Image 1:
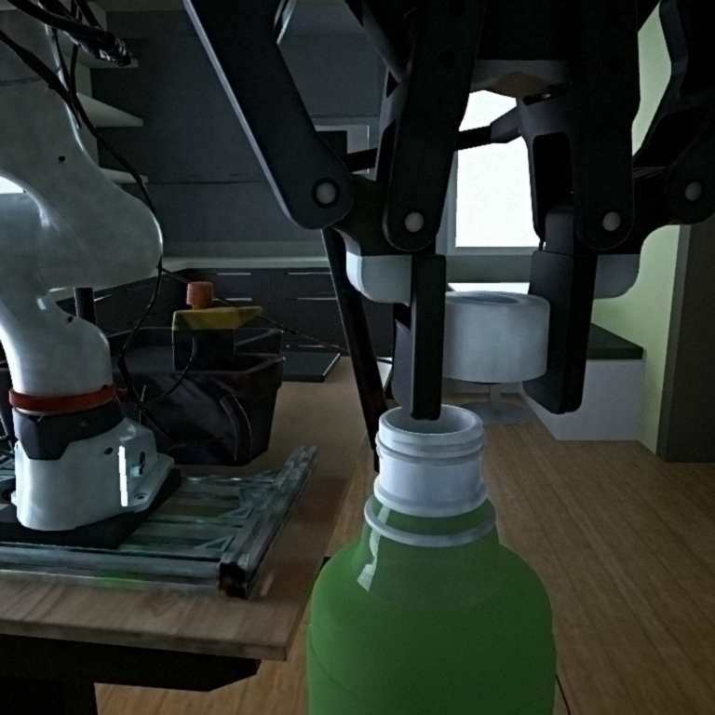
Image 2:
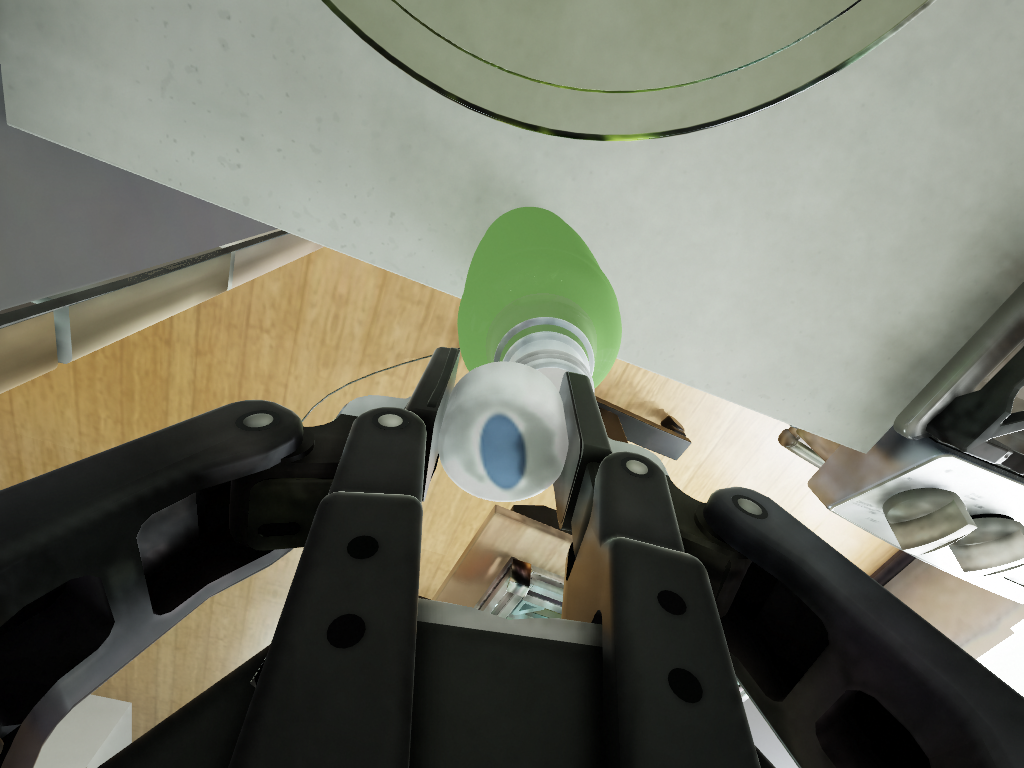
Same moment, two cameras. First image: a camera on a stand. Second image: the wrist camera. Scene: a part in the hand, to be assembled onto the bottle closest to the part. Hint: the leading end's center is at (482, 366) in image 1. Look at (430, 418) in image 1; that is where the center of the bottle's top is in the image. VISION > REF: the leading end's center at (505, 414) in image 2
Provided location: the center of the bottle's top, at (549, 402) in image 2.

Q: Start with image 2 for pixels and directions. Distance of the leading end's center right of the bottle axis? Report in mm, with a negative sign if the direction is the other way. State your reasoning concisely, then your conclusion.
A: Leading end at (505, 414), bottle at (549, 402)
Gap along the axis ≈ 13.2 mm
Pushed straight on, it lands at (506, 390)
Its miss has a component of 42.1 px left
Scale that way ≈ 3.51 px/mm
Offset = 42.1 / 3.51 = 12.0 mm
=> -12.0
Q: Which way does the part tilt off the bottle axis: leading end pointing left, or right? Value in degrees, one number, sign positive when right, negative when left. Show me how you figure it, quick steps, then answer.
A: Leading end at (505, 414)
10 mm back along its center line: (504, 436)
If it were straight, that would be at (504, 436)
The difference has a component of 0.2 px left
At about 4.22 px/mm, that's 0.2 / 4.22 = 0.0 mm
Its rear end leans asin(0.0 / 10) = 0° that way
=> 0
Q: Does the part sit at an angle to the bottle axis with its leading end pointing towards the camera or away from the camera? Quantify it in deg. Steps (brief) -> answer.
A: Leading end at (505, 414)
10 mm back along its center line: (504, 436)
If it were straight, that would be at (504, 436)
The difference has a component of 0.6 px towards the camera
At about 3.53 px/mm, that's 0.6 / 3.53 = 0.2 mm
Its rear end leans asin(0.2 / 10) = 1° that way, so its leading end points away from the camera
=> Away, 1°
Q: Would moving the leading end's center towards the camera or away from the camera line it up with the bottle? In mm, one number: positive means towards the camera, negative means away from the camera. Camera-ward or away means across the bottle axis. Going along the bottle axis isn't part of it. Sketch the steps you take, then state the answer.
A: Image 2: leading end at (505, 414), bottle at (549, 402)
Image 1: leading end at (482, 366), bottle at (430, 418)
Let g be the gap along the axis, d the offset away from image 2's camera, and s the offset to the right in image 2
s ≈ -12.0 mm
In image 2 it looks 1.7 mm out along the axis: 0.5 g + 0.86 d + 0.08 s = 1.7
In image 1 it looks 13.1 mm out along the axis: 0.95 g + 0.28 d - 0.16 s = 13.1
Solving: g = 13.1 mm, d = -4.5 mm
=> -4.5
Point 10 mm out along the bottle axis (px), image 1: (430, 379)
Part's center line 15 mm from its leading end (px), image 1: (485, 305)
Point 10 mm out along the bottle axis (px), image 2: (551, 421)
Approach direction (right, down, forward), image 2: [0.01, -0.46, 0.89]
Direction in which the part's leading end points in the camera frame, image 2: [0.02, -0.44, 0.90]
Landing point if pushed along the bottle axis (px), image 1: (480, 417)
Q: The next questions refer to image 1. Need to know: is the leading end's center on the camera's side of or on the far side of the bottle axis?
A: Far side
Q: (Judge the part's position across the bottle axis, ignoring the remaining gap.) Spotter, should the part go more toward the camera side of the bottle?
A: Yes
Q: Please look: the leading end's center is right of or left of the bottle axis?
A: Right
